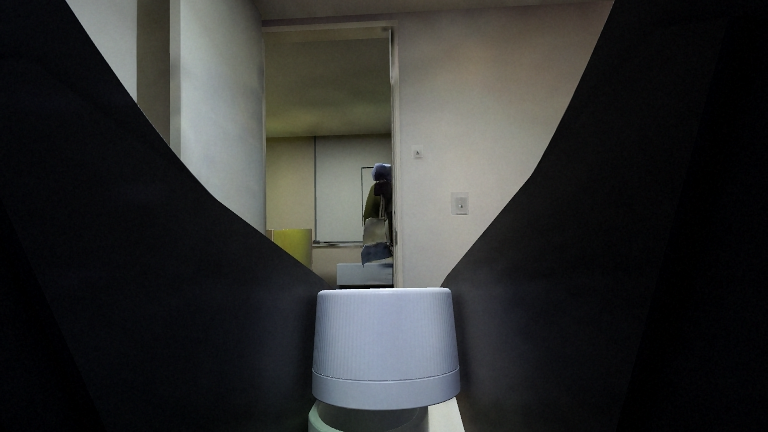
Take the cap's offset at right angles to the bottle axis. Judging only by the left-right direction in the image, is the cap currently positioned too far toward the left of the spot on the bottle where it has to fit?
No
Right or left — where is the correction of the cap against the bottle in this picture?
Left
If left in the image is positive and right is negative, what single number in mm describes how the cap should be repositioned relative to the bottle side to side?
+3.8 mm
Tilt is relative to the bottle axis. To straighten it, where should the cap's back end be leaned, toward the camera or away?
It should be leaned toward the camera.
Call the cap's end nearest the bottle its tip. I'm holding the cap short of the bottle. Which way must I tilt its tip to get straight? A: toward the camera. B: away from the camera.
B
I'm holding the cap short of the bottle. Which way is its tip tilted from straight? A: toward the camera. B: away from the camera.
A
